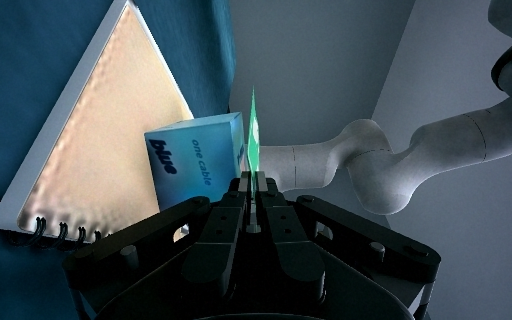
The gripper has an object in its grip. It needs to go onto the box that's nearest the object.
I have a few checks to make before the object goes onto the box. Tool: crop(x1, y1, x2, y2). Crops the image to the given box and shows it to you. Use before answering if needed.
crop(150, 70, 330, 250)
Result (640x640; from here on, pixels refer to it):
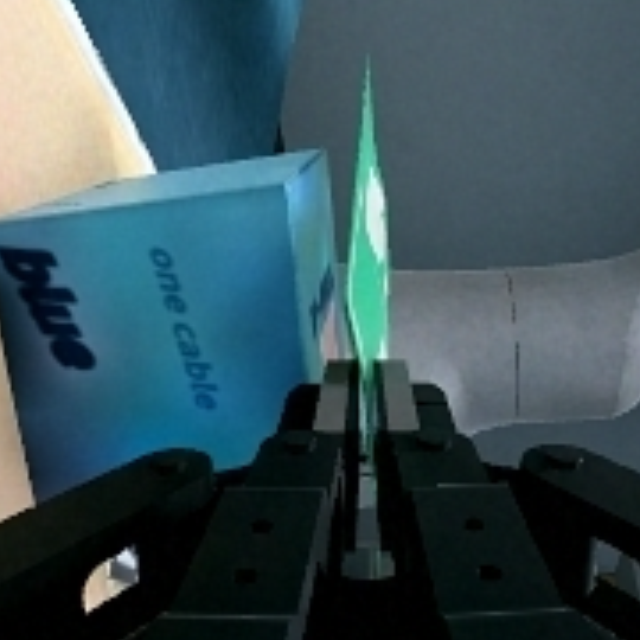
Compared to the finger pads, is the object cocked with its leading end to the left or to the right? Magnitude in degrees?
86° left
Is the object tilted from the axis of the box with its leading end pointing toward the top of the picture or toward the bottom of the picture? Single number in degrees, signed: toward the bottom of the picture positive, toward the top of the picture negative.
-1
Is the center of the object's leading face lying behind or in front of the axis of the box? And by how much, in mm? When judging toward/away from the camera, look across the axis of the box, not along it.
Can't tell exactly from this view: probably between 16.0 mm in front and 14.0 mm behind. I'd look again from closer, or from another side.
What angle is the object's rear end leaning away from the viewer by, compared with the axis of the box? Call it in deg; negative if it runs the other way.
0
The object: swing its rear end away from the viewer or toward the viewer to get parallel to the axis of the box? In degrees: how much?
0°
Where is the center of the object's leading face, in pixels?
(351, 307)
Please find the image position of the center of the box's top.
(325, 306)
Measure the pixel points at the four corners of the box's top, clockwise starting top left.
(287, 175), (328, 147), (348, 388), (321, 513)
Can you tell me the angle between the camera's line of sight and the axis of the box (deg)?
83
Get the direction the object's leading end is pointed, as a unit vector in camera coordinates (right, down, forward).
[-1.00, 0.03, 0.06]
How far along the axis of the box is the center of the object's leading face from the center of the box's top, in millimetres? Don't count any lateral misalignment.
6.8 mm
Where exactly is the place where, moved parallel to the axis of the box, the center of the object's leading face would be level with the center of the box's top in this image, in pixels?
(325, 308)
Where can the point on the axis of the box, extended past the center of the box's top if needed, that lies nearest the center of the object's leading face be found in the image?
(351, 305)
